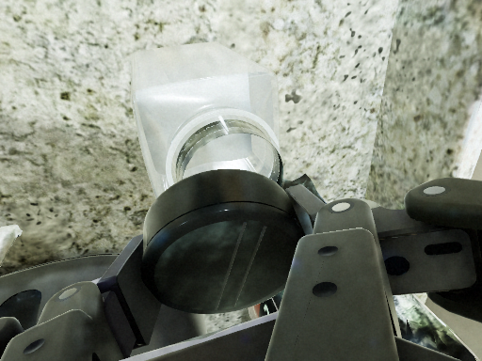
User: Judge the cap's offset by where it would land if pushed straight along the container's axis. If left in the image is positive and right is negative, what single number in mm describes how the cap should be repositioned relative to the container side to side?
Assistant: -13 mm
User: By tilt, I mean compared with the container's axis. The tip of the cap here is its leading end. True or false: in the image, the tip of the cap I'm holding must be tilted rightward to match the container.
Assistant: False
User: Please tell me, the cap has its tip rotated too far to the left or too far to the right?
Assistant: Too far to the right.
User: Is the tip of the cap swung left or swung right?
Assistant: It's swung right.
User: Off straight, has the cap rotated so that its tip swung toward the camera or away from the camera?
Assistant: Toward the camera
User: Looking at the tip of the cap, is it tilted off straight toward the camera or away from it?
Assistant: Toward
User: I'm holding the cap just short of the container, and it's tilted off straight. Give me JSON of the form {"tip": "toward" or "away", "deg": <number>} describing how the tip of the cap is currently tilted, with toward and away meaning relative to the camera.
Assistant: {"tip": "toward", "deg": 6.0}
